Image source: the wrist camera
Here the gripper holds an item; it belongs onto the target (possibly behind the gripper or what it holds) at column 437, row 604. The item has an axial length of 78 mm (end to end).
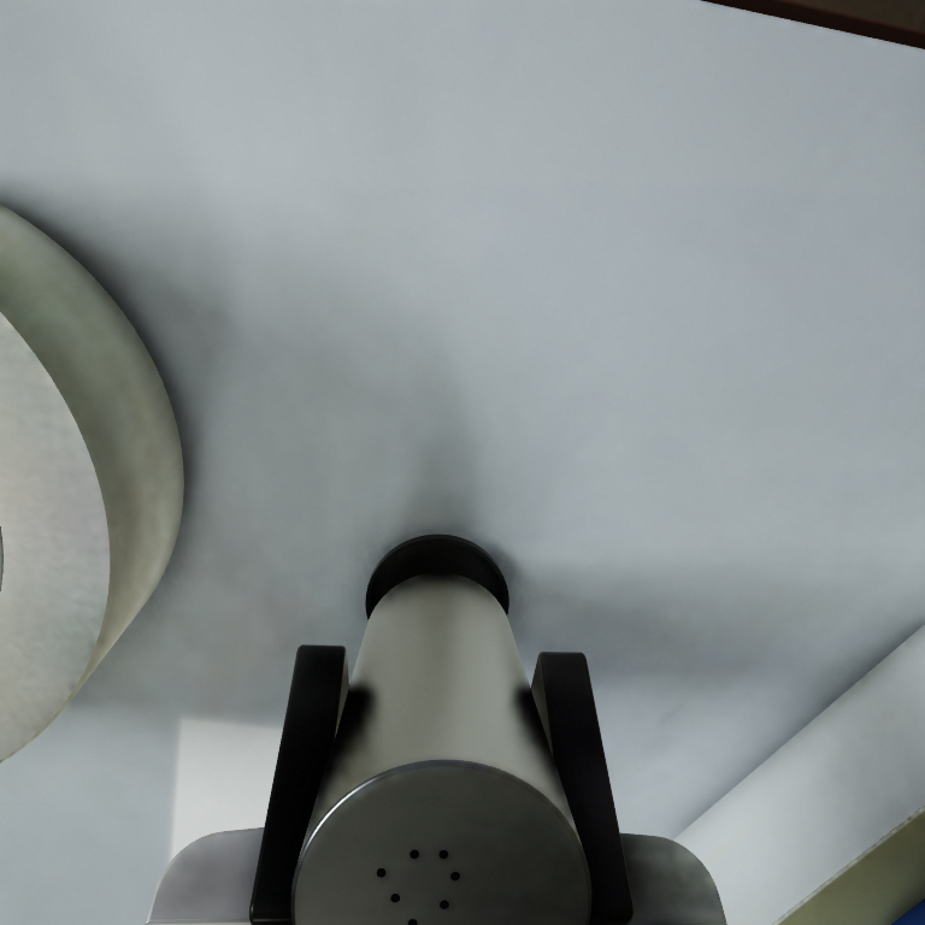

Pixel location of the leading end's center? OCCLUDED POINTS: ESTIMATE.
[438, 645]

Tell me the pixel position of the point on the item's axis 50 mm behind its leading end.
[440, 767]

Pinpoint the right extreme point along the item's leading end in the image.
[512, 643]

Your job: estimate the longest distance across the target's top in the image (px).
144 px

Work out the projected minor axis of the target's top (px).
128 px

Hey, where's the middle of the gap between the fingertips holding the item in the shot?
[439, 682]

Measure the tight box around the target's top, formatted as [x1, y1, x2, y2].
[365, 538, 509, 666]

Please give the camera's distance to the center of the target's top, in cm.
16.5 cm

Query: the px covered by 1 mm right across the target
4.4

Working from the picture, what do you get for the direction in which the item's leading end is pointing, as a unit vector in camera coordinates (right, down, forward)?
[-0.04, -0.10, 0.99]

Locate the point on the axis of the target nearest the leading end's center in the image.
[437, 633]

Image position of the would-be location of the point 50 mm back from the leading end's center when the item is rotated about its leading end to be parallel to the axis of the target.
[440, 833]

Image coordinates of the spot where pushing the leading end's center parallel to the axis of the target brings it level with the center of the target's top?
[438, 616]

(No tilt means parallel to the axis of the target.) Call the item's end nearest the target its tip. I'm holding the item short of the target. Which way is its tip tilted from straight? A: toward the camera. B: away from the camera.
B

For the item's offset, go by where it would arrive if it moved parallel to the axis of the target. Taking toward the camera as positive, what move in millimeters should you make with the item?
2.9 mm

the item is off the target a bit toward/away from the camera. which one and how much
away, 2.9 mm
